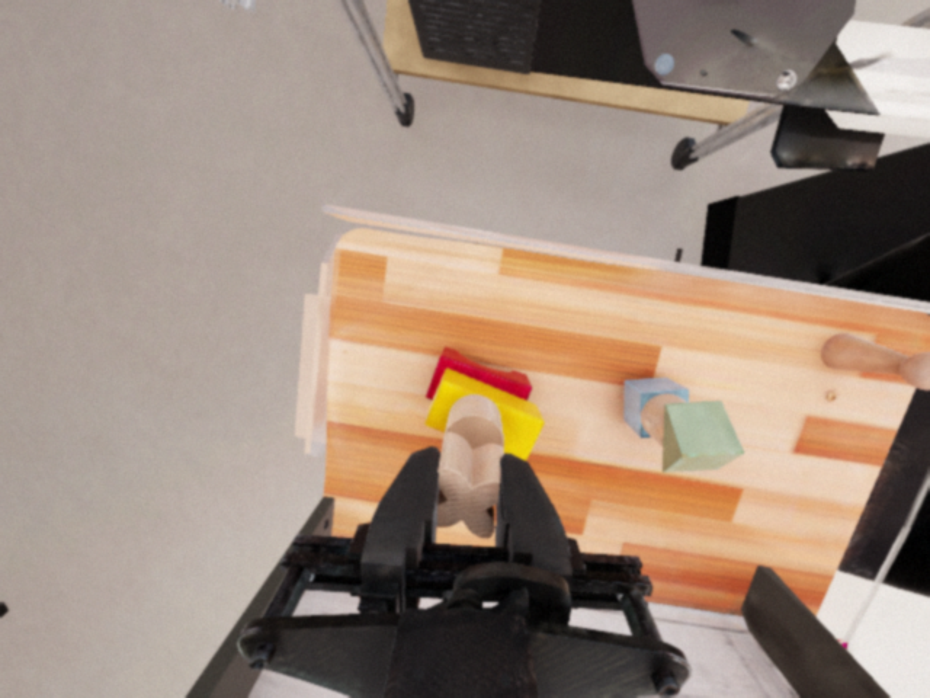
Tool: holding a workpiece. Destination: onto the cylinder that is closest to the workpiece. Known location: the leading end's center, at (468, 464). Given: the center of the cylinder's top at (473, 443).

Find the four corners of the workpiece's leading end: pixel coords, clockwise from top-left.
(445, 430), (505, 444), (489, 495), (432, 483)
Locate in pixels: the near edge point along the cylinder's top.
(475, 414)
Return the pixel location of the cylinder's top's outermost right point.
(504, 445)
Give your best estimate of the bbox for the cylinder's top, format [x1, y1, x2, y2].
[443, 415, 504, 471]
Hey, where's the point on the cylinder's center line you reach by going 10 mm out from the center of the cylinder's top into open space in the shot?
(473, 454)
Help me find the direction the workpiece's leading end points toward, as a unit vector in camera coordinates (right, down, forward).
[0.03, -0.29, 0.96]
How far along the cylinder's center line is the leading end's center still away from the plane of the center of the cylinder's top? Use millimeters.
19.8 mm
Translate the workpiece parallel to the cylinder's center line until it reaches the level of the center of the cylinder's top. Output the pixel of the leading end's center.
(469, 442)
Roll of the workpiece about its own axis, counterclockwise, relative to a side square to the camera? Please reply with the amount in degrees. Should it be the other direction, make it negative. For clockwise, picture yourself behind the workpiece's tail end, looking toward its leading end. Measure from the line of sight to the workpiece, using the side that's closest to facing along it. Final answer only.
-11
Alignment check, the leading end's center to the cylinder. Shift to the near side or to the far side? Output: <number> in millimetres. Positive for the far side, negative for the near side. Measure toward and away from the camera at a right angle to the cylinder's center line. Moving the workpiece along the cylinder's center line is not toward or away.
0.4
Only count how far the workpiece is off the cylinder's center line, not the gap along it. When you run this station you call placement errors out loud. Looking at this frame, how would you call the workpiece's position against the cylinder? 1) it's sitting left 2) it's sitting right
1
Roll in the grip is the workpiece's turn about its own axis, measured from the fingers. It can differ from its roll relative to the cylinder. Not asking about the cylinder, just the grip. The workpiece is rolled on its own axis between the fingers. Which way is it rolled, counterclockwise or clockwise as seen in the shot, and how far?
Clockwise, 10°
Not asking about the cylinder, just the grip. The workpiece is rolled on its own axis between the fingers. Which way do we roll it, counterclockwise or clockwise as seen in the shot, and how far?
Counterclockwise, 10°
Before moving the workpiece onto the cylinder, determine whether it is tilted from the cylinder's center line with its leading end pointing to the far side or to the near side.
near side
